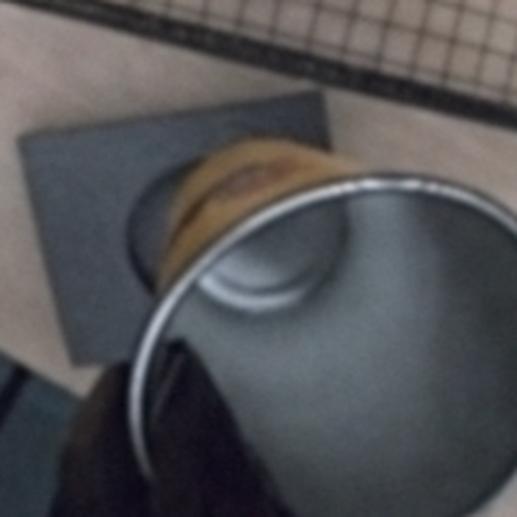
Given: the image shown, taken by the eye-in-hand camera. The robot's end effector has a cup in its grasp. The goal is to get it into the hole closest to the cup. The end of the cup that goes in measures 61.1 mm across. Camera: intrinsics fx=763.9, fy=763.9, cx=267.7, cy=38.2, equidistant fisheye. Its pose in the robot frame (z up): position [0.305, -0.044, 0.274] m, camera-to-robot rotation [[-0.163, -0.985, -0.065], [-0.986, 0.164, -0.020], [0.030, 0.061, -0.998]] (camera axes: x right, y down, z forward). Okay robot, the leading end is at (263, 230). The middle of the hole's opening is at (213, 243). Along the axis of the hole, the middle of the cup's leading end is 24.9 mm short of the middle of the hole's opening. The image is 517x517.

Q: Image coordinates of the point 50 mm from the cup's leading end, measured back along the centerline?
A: (296, 285)
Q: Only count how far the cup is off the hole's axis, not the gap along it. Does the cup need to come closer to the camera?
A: No.
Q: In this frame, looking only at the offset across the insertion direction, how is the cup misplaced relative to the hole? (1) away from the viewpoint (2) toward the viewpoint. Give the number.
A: 2
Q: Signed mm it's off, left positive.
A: -16.2 mm
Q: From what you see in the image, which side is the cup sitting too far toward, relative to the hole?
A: The right
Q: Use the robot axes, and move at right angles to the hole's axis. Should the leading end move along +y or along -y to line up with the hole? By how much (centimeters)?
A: +y, 1.86 cm
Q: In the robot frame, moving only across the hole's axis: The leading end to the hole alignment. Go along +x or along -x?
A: -x
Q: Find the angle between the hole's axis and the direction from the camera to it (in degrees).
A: 19.0°
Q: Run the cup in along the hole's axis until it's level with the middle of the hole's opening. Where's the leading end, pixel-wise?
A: (261, 208)
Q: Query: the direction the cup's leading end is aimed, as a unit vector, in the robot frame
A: [0.00, 0.14, -0.99]
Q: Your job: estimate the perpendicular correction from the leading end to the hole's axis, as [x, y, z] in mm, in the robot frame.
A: [-9.8, 18.6, 0.0]
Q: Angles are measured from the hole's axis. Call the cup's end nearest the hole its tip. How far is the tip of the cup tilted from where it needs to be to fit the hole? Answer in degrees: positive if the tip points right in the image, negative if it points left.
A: -8.2°
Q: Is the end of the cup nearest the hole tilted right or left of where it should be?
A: left
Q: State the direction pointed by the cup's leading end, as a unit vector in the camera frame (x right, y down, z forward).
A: [-0.17, -0.04, 0.98]
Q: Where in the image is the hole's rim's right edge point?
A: (302, 245)
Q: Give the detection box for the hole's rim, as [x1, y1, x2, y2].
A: [126, 158, 301, 322]
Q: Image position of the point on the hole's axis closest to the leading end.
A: (210, 268)
